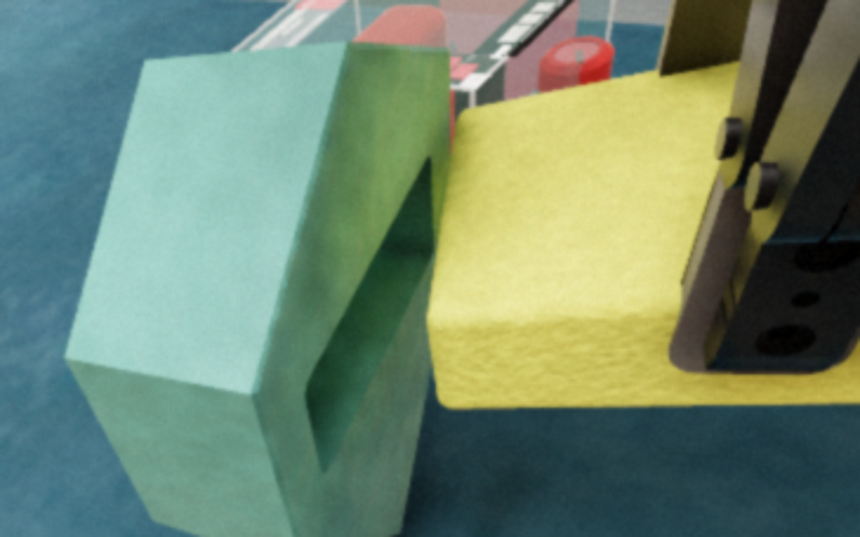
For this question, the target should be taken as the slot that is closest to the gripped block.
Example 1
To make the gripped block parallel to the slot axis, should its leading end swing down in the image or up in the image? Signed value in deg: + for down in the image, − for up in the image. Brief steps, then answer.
Leading end at (447, 252)
30 mm back along its center line: (614, 233)
If it were straight, that would be at (610, 262)
The difference has a component of 31.4 px up in the image
At about 5.43 px/mm, that's 31.4 / 5.43 = 5.8 mm
Its tail end leans asin(5.8 / 30) = 11° that way, so its leading end points down in the image
Answer: -11
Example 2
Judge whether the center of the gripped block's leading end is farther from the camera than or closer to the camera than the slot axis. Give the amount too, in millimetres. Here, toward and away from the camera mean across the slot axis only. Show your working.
Leading end at (447, 252), slot at (378, 311)
Gap along the axis ≈ 8.2 mm
Pushed straight in, it lands at (408, 249)
Its miss has a component of 18.2 px farther from the camera
Scale that way ≈ 1.33 px/mm
Offset = 18.2 / 1.33 = 13.7 mm
Answer: Farther, 13.7 mm
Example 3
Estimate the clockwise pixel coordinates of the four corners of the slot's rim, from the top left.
(431, 149), (433, 253), (323, 480), (302, 389)
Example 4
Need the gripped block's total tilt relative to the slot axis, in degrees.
13 degrees
